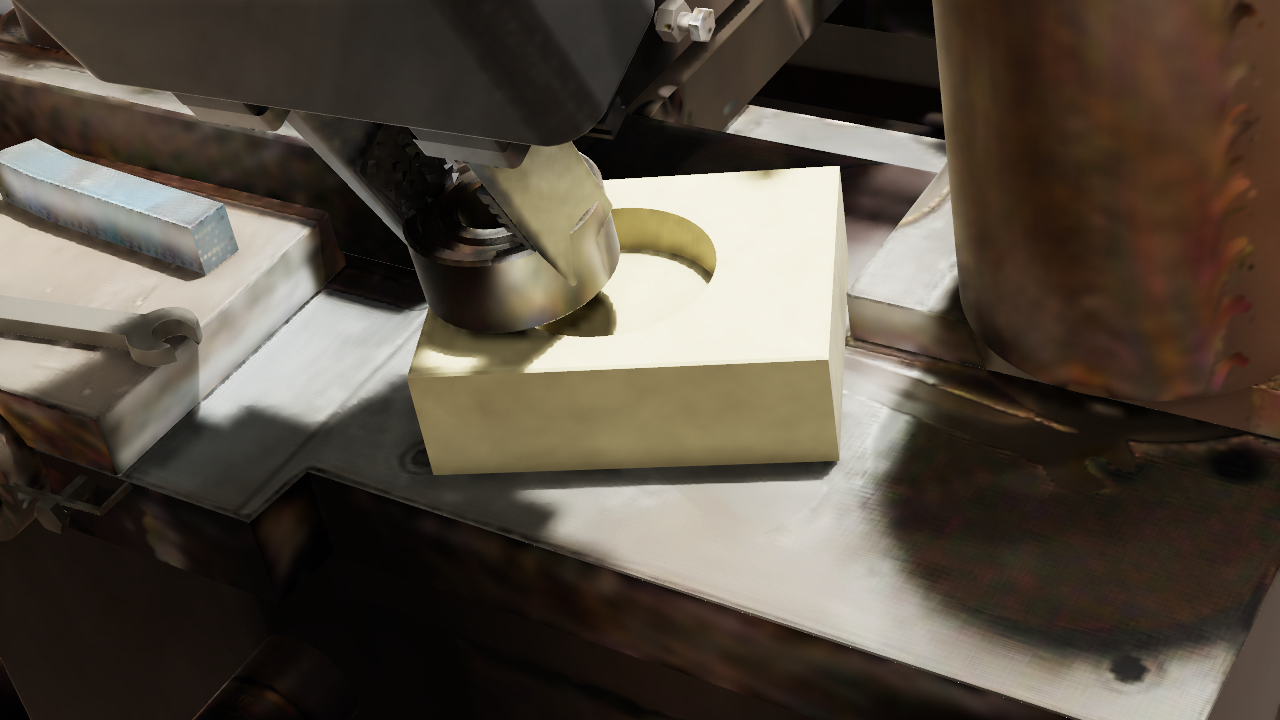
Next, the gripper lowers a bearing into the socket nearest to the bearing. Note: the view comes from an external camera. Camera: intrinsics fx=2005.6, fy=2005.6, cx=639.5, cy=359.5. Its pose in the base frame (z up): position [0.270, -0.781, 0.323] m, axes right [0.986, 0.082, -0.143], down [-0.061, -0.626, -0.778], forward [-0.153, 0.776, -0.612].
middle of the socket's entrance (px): (608, 269)
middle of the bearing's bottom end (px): (522, 271)
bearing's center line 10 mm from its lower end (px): (513, 239)
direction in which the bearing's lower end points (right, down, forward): [0.20, 0.76, 0.62]
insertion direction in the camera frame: [0.14, 0.78, 0.61]
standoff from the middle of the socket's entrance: 3.1 mm
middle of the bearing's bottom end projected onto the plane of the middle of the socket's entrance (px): (524, 280)

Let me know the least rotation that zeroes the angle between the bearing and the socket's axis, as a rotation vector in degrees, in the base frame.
[-1, 3, 0]

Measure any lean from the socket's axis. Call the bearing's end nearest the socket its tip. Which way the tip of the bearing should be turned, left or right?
It should be turned to the left.

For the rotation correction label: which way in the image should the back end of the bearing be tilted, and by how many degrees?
Right, 3.6°

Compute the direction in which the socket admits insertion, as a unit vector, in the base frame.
[0.00, 0.00, -1.00]

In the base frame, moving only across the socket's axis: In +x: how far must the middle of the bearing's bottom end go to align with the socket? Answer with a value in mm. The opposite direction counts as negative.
21.1
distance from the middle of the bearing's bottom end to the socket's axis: 21.2 mm
